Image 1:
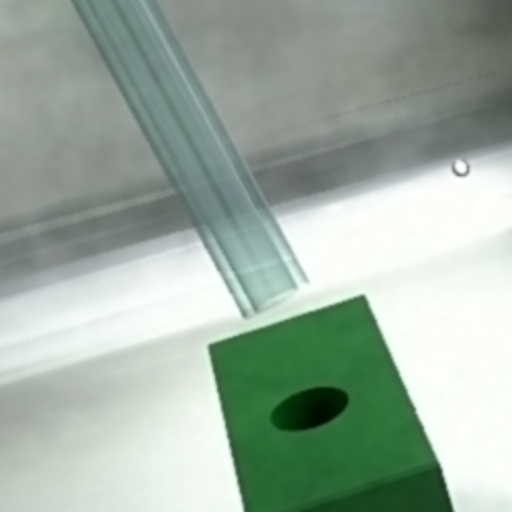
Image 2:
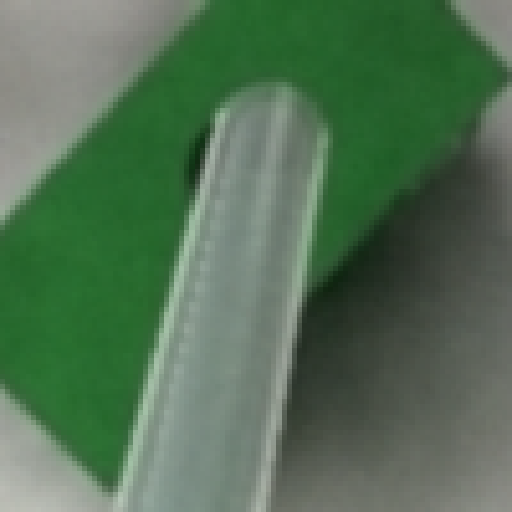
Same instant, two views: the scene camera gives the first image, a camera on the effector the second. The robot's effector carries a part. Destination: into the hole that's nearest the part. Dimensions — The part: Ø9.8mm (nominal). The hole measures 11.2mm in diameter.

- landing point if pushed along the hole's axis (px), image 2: (270, 142)
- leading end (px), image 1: (277, 300)
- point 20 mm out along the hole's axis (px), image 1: (268, 282)
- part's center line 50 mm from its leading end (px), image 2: (225, 347)
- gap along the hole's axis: 19 mm
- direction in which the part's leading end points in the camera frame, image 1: [0.47, 0.87, 0.12]
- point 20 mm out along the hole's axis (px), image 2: (243, 171)
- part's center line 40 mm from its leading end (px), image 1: (131, 31)

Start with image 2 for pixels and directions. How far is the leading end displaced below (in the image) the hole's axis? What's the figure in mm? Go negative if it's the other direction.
-3

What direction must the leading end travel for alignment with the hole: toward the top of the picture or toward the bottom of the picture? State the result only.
down
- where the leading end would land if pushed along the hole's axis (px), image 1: (315, 420)

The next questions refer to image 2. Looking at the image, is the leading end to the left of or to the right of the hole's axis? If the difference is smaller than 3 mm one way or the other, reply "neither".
neither

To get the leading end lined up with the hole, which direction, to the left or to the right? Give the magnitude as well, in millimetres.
left, 2 mm
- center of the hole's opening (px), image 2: (245, 174)
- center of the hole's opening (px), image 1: (309, 408)

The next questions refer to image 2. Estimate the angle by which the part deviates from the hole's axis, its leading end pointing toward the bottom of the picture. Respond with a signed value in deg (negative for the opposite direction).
-19

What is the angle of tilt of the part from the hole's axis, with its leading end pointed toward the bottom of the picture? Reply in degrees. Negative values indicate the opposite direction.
-19
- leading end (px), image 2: (270, 137)
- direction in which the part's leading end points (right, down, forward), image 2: [0.12, -0.54, 0.83]

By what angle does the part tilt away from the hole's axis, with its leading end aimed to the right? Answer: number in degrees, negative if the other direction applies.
4

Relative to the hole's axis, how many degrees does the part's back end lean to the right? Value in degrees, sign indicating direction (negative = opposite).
-4
